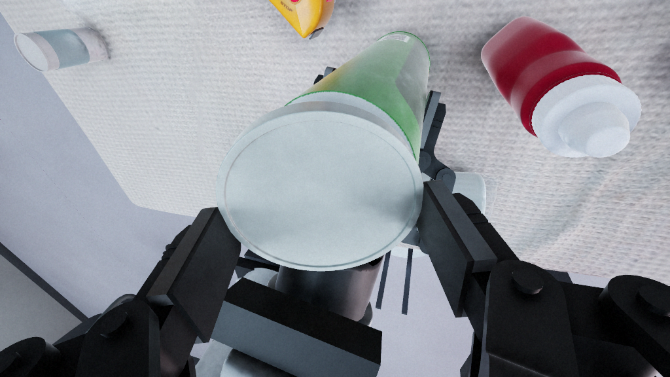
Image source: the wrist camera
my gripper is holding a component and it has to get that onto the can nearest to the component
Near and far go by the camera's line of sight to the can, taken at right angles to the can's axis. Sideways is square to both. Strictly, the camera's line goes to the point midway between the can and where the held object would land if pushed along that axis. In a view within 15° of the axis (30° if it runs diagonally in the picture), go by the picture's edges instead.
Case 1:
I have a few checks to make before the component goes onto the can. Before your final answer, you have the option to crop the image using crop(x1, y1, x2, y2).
crop(130, 0, 480, 350)
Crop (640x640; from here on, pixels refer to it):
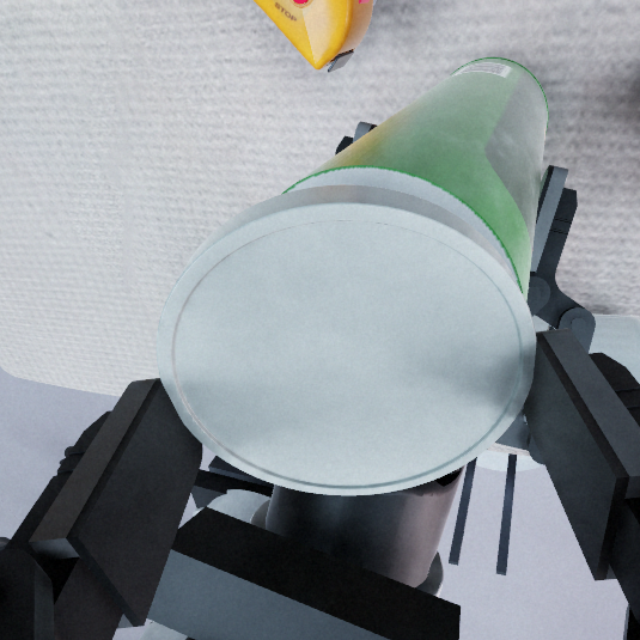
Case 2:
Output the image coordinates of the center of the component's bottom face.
[350, 356]
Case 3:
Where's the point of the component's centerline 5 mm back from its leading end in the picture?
[349, 373]
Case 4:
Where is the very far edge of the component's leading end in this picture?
[296, 461]
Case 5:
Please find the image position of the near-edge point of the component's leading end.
[429, 200]
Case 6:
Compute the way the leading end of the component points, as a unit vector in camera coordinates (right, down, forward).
[-0.03, -0.61, 0.80]
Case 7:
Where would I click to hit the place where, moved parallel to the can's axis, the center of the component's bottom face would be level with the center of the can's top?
[377, 308]
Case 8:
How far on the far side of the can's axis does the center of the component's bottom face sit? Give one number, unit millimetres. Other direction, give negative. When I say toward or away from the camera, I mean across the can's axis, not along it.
-1.4
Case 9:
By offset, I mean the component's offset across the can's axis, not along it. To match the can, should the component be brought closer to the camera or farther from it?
Farther
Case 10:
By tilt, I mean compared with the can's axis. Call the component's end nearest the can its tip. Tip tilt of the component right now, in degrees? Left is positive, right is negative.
+17.3°
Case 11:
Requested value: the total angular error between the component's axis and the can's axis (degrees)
18.7
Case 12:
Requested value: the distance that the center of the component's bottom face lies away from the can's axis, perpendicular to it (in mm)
1.4
